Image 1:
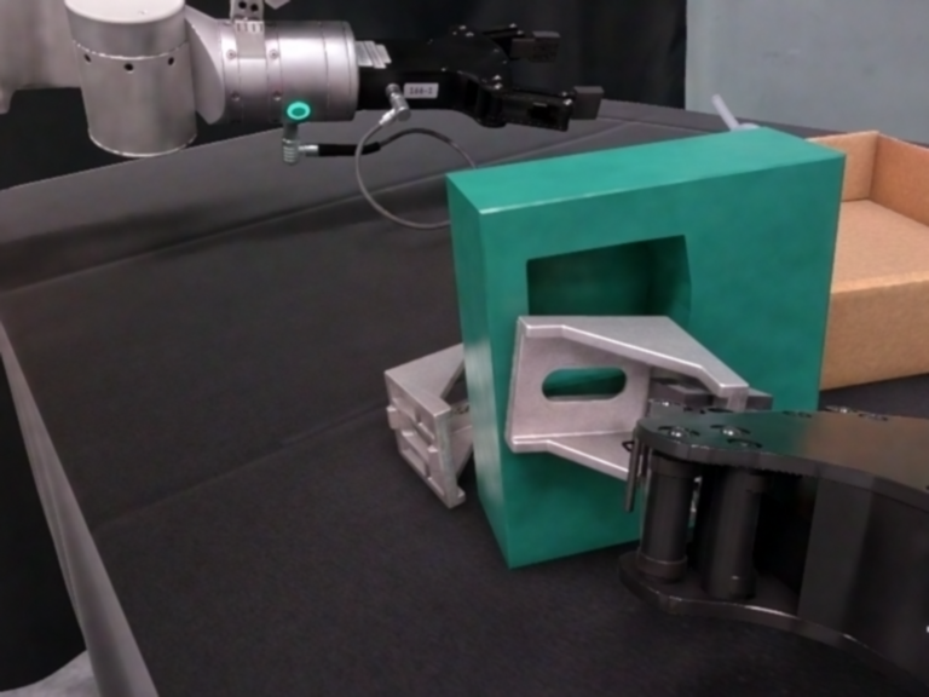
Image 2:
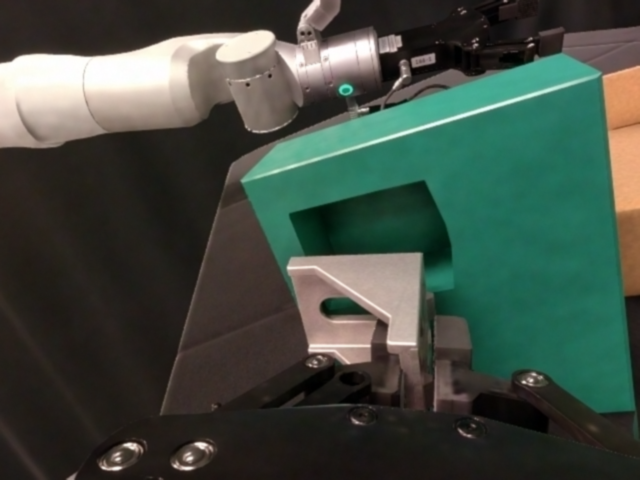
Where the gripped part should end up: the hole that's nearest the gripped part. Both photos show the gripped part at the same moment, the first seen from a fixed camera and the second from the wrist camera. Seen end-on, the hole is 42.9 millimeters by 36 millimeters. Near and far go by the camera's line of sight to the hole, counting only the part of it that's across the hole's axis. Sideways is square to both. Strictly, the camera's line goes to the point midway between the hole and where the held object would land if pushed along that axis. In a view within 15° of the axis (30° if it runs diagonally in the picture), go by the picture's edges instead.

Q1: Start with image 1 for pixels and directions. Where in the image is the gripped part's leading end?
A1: [584, 373]

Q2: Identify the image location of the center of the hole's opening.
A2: [611, 313]

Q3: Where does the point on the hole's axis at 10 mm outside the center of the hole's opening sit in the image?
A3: [627, 329]

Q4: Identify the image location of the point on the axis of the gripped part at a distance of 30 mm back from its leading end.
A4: [630, 433]

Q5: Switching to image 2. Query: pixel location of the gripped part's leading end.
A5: [365, 297]

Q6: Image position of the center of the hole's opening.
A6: [374, 250]

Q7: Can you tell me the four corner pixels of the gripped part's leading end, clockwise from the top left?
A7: [308, 288], [422, 285], [424, 306], [312, 308]

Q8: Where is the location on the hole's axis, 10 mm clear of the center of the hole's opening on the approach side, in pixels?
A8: [370, 268]

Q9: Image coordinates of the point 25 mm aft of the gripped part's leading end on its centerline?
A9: [352, 352]

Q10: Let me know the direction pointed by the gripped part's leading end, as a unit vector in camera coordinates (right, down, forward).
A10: [0.22, -0.48, 0.85]

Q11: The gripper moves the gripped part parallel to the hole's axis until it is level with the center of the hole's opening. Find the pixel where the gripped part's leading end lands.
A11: [365, 296]

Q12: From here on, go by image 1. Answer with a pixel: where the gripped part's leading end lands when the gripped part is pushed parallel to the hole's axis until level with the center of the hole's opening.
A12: [583, 372]

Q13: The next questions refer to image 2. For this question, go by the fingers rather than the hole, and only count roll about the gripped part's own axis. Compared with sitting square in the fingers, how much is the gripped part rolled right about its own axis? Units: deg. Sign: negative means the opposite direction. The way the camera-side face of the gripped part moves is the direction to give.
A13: -5

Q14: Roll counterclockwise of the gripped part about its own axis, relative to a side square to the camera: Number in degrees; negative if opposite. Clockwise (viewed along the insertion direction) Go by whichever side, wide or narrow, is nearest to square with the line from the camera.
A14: 19

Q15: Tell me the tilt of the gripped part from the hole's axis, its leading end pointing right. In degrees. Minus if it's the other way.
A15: 0

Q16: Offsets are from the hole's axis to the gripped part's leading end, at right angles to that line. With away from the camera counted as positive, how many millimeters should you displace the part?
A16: -17 mm

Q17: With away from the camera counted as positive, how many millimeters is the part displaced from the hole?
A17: 17 mm

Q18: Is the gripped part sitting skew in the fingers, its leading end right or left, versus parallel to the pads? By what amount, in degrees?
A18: 0°

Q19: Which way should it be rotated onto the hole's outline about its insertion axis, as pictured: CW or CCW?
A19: CCW

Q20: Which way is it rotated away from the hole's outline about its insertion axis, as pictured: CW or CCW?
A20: CW
